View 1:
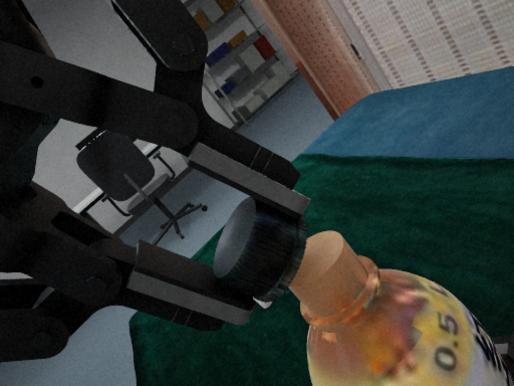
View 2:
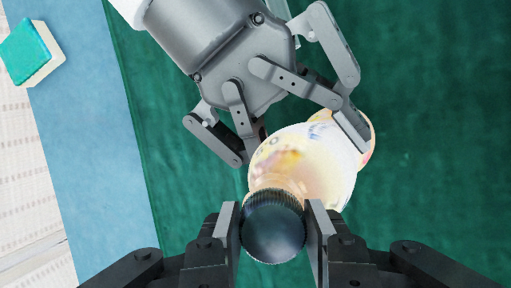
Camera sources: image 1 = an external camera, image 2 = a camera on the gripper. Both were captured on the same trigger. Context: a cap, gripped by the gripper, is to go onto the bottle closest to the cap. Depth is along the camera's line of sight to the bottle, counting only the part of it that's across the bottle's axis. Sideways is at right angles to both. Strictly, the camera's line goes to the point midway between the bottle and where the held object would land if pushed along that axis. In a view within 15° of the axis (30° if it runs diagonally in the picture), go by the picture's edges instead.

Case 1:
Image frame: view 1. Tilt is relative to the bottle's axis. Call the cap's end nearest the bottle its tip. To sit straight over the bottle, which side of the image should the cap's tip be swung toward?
Left
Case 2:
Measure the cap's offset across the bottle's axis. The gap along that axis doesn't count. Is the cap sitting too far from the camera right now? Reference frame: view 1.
No
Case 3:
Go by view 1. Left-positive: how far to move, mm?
-8 mm
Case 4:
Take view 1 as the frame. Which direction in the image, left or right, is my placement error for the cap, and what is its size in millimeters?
Left, 8 mm
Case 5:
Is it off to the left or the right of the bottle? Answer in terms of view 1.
left
